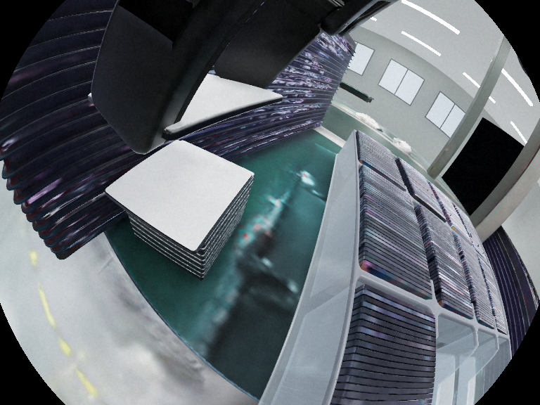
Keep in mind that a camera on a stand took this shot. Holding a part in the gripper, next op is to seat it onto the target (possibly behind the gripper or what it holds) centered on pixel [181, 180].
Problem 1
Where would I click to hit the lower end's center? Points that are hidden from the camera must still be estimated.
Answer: (185, 92)

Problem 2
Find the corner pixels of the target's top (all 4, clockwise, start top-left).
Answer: (102, 190), (177, 138), (254, 174), (195, 254)

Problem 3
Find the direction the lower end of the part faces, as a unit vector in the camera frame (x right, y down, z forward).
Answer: [-0.25, 0.70, 0.67]

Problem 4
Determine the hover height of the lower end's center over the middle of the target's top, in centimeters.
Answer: 3.52 cm

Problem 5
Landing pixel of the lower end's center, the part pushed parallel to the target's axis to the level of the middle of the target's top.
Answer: (178, 179)

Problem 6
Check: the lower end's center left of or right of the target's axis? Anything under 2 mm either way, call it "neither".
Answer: neither

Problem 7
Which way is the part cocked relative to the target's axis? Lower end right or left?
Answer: right

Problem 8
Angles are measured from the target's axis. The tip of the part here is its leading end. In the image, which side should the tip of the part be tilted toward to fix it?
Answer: Left

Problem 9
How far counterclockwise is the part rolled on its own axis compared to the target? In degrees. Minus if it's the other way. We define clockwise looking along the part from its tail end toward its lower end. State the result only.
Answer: -8

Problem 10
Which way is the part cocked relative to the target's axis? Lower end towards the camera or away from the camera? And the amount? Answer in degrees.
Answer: towards, 2°

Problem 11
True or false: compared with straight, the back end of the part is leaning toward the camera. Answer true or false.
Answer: false
